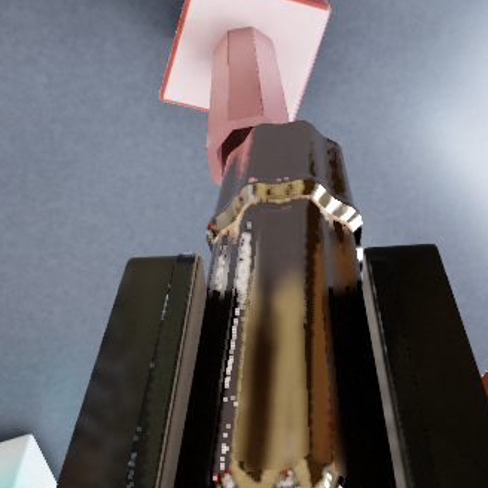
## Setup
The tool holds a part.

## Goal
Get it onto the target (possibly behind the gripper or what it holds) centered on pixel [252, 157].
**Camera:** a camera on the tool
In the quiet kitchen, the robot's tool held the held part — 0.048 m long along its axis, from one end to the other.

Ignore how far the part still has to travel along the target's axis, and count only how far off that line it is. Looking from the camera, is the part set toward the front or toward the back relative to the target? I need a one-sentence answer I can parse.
It is set toward the back.

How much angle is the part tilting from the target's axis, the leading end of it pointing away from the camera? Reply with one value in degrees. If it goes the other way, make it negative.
-1

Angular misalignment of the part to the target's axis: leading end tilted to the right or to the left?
Right

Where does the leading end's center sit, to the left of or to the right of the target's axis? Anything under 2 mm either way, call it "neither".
Right

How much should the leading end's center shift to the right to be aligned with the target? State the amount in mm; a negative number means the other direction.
-4.6

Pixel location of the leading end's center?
[286, 173]

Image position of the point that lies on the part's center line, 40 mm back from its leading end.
[285, 454]

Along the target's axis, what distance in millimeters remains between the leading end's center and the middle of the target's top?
4.5 mm

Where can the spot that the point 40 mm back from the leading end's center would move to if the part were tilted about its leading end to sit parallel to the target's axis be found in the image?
[332, 441]

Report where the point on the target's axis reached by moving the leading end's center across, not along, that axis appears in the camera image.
[253, 173]

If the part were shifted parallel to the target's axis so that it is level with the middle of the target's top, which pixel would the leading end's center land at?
[284, 157]

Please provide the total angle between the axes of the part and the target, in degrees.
5 degrees
